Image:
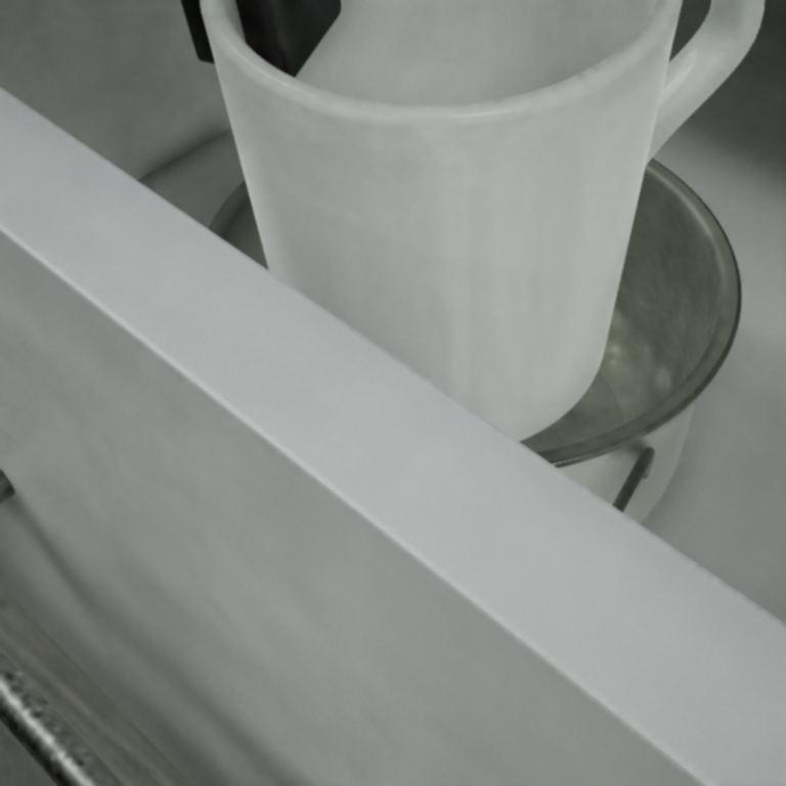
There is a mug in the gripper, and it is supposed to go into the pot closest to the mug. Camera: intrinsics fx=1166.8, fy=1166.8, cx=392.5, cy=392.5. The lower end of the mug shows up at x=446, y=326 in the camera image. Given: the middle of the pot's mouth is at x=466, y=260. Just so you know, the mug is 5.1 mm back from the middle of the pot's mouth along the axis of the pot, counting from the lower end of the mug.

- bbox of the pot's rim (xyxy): [212, 114, 722, 455]
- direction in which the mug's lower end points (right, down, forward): [0.05, 0.61, 0.79]
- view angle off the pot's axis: 49 deg
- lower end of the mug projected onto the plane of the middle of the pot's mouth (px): x=446, y=344
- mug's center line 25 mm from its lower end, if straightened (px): x=449, y=232

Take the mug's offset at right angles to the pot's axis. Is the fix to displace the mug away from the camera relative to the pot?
Yes

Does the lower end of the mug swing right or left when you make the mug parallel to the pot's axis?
left

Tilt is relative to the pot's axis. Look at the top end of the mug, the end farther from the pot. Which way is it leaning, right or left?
Left

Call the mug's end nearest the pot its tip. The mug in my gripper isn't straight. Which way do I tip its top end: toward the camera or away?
Away from the camera.

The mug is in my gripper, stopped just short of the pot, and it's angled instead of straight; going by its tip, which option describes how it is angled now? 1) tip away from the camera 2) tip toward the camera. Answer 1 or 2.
1
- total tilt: 5 deg
